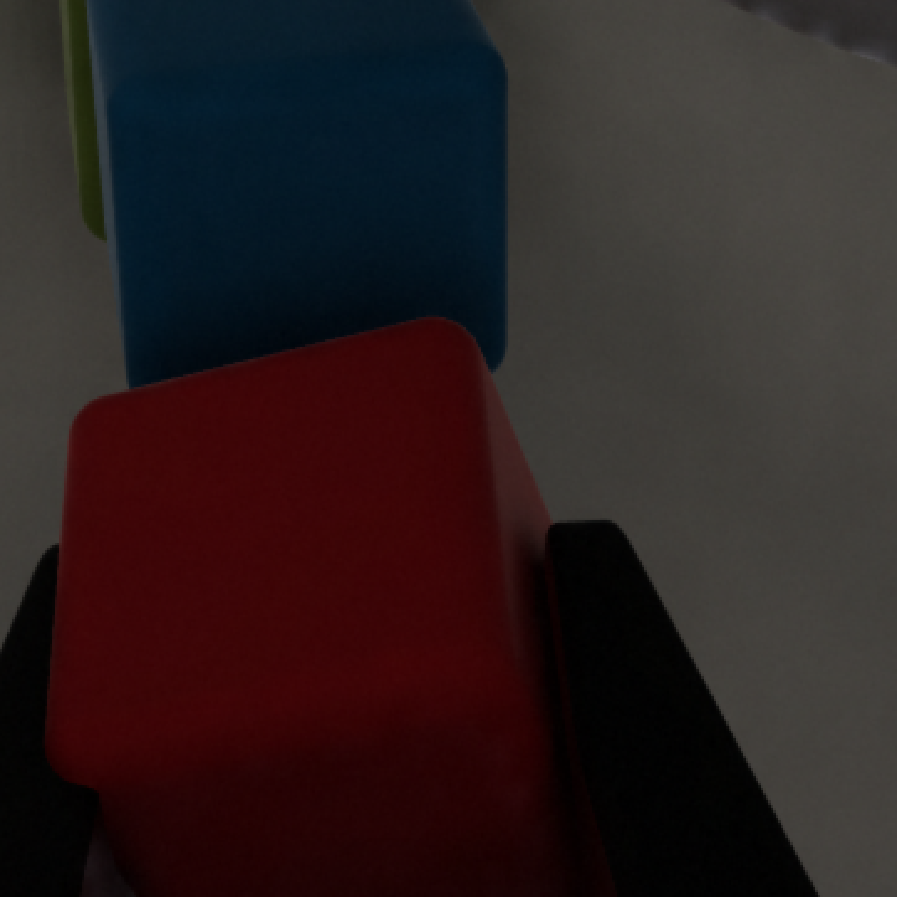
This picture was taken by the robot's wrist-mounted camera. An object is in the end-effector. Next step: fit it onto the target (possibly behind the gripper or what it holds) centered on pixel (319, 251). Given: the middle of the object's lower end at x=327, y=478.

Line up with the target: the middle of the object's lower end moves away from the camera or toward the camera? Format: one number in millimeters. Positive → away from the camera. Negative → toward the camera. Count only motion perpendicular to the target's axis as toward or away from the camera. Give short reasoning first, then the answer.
Leading end at x=327, y=478, target at x=319, y=251
Gap along the axis ≈ 14.0 mm
Pushed straight on, it lands at x=293, y=355
Its miss has a component of 92.3 px away from the camera
Scale that way ≈ 12.77 px/mm
Offset = 92.3 / 12.77 = 7.2 mm
Answer: -7.2
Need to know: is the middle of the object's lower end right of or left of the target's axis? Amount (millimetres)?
3.6 mm left
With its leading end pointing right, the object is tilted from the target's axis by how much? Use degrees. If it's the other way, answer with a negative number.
10
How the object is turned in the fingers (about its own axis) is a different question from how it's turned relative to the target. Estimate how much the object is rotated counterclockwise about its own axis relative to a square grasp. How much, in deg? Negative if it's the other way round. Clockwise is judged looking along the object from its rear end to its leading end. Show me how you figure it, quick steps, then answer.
Across its leading end, its midline runs from x=142, y=520 to x=519, y=434
Square in the fingers, that would run from x=130, y=487 to x=526, y=469
So it's rolled about 15° counterclockwise
Answer: 15
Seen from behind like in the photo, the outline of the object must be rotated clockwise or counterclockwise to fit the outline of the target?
clockwise
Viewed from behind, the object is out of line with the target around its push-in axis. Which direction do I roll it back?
Clockwise
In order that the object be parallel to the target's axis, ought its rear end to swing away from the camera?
No
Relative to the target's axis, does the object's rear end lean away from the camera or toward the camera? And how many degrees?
12° away
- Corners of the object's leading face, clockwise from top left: x=63, y=388, x=459, y=291, x=572, y=561, x=212, y=639
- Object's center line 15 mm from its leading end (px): x=334, y=685
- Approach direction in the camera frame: [-0.12, -0.41, 0.90]
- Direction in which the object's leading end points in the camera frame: [0.01, -0.62, 0.78]
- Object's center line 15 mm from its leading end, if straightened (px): x=370, y=638
